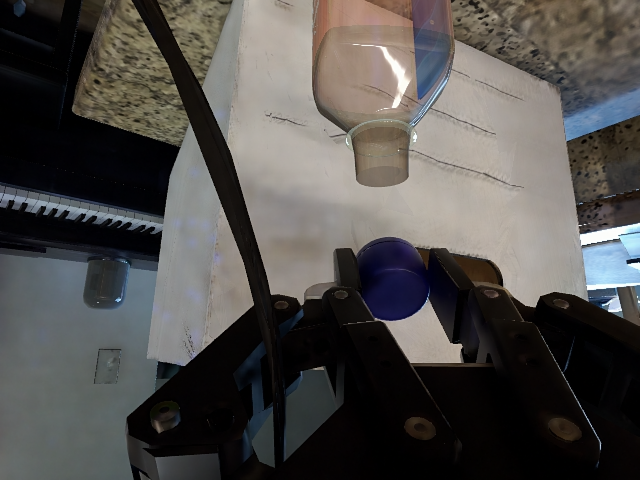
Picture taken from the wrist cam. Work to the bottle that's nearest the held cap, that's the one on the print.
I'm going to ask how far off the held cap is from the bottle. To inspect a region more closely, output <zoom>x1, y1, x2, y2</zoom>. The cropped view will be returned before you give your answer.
<zoom>250, 100, 490, 340</zoom>
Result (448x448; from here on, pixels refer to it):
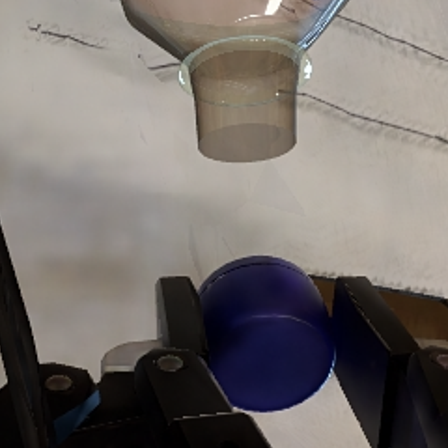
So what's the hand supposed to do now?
Swing the held cap's back end 7 degrees to the left and 43 degrees further from the camera, pivoting on its leading end. Move the held cap 10.9 mm nearer to the camera. Then push it straight on.
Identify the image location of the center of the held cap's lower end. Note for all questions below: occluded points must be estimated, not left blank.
[254, 307]
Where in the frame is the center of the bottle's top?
[246, 144]
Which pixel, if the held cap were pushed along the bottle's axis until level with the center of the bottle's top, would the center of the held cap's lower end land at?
[249, 162]
